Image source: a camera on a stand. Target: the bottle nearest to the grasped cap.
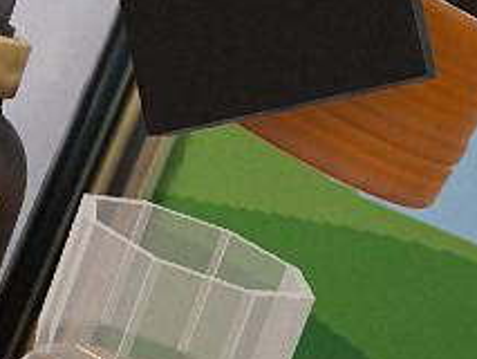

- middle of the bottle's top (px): (195, 244)
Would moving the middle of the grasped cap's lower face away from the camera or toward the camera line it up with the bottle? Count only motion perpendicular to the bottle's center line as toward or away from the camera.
toward
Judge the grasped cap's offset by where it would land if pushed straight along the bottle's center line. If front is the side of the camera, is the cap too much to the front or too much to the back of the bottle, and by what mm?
Too much to the back, 4.2 mm.
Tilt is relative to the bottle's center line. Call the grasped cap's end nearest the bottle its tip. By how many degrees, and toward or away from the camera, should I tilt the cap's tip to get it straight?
3 degrees, toward the camera.
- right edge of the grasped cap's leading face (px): (430, 205)
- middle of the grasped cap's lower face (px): (293, 128)
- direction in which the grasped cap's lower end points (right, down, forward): [-0.46, 0.86, 0.21]
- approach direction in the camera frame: [-0.33, 0.93, 0.14]
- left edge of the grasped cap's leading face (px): (161, 55)
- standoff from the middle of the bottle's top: 1.44 cm
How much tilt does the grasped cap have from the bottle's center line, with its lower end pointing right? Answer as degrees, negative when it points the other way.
-9
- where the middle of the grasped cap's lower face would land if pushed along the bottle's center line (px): (245, 254)
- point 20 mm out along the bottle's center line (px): (263, 64)
